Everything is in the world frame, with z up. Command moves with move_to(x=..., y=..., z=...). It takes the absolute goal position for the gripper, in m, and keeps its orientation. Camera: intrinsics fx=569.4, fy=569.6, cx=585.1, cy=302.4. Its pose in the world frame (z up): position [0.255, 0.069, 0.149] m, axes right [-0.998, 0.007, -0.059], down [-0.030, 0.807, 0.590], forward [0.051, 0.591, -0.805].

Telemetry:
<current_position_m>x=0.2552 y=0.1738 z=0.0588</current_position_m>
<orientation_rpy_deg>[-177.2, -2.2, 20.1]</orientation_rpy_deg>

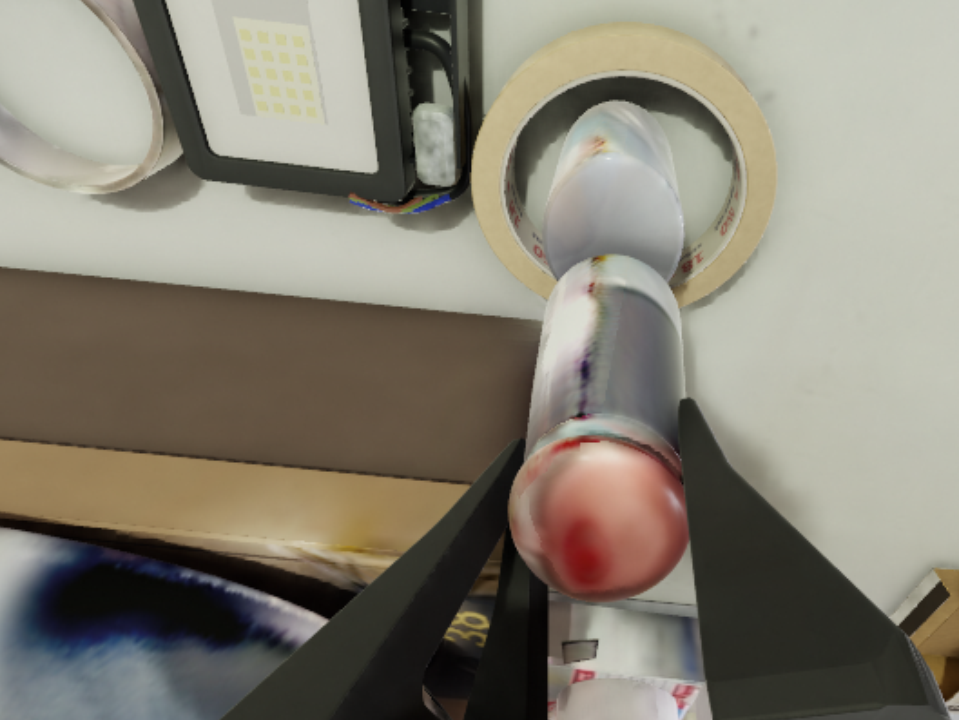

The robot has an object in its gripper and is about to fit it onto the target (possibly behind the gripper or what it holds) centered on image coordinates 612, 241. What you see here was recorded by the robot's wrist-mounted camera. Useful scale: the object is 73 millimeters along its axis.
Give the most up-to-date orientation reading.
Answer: [-177.2, -2.2, 20.1]
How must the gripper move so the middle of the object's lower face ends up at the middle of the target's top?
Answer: move_to(x=0.2557, y=0.1477, z=0.0531)
